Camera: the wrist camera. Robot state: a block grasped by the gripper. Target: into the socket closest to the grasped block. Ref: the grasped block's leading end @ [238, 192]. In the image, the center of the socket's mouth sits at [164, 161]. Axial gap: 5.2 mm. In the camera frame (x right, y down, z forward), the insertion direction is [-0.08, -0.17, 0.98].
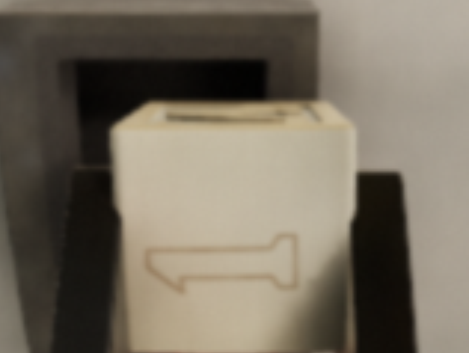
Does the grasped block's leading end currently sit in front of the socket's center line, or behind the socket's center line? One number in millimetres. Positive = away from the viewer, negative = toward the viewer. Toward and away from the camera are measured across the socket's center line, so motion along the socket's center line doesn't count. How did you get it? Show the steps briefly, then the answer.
Leading end at [238, 192], socket at [164, 161]
Gap along the axis ≈ 5.2 mm
Pushed straight in, it lands at [238, 181]
Its miss has a component of 9.3 px away from the viewer
Scale that way ≈ 5.45 px/mm
Offset = 9.3 / 5.45 = 1.7 mm
Answer: 1.7
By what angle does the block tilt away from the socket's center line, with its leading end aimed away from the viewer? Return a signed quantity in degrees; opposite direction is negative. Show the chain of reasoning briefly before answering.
Leading end at [238, 192]
30 mm back along its center line: [235, 248]
If it were straight, that would be at [240, 282]
The difference has a component of 31.6 px toward the viewer
At about 7.06 px/mm, that's 31.6 / 7.06 = 4.5 mm
Its back end leans asin(4.5 / 30) = 9° that way, so its leading end points away from the viewer
Answer: 9
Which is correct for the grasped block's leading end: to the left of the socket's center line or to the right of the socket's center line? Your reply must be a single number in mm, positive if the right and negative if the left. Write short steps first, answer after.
Leading end at [238, 192], socket at [164, 161]
Gap along the axis ≈ 5.2 mm
Pushed straight in, it lands at [238, 181]
Its miss has a component of 75.5 px to the right
Scale that way ≈ 5.85 px/mm
Offset = 75.5 / 5.85 = 12.9 mm
Answer: 12.9
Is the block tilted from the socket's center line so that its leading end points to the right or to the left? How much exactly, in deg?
Right, 2°
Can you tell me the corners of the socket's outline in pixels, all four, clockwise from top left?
[57, 58], [269, 58], [269, 254], [73, 253]
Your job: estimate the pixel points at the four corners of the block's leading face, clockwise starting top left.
[145, 102], [329, 100], [329, 275], [152, 278]
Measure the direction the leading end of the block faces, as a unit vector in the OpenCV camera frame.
[-0.06, -0.02, 1.00]
